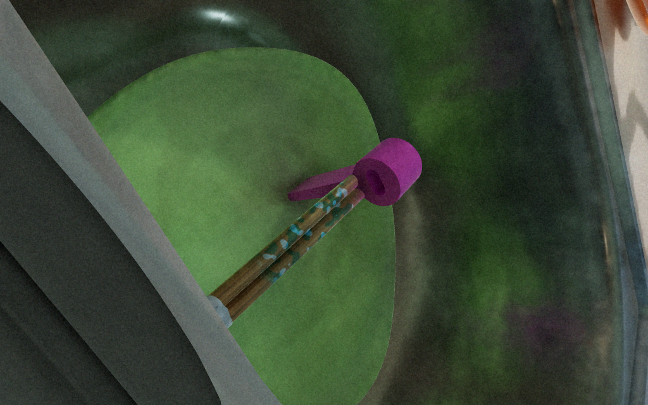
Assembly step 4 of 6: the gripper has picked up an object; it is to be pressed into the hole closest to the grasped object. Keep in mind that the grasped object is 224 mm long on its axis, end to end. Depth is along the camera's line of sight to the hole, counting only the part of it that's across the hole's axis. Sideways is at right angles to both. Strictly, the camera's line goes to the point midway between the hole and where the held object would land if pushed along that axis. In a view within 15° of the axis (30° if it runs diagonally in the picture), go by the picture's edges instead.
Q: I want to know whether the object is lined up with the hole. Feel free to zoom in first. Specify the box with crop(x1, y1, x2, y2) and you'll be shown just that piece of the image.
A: crop(300, 140, 410, 250)
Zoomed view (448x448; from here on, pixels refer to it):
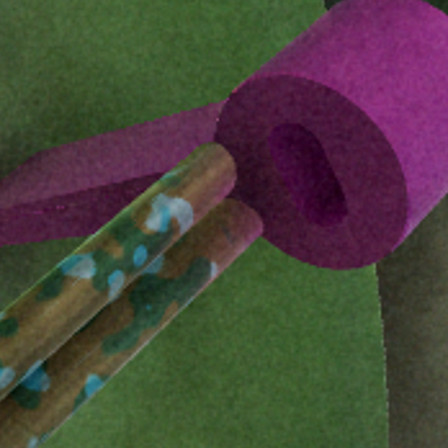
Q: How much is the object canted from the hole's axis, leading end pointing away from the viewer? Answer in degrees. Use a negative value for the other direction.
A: 0.2
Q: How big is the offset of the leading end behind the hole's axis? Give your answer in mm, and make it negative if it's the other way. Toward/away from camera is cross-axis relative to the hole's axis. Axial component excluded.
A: 3.3
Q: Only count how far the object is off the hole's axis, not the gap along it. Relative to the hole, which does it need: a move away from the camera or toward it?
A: toward
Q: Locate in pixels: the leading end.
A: x=233, y=188
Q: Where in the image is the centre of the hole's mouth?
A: x=307, y=175
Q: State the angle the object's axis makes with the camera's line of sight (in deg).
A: 46.5 deg
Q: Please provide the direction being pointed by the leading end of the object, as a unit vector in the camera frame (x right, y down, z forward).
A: [0.60, -0.51, 0.62]
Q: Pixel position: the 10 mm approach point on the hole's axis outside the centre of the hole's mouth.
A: x=265, y=215
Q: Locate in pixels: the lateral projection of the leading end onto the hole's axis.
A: x=275, y=205
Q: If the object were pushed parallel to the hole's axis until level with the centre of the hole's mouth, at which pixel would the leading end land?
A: x=265, y=158
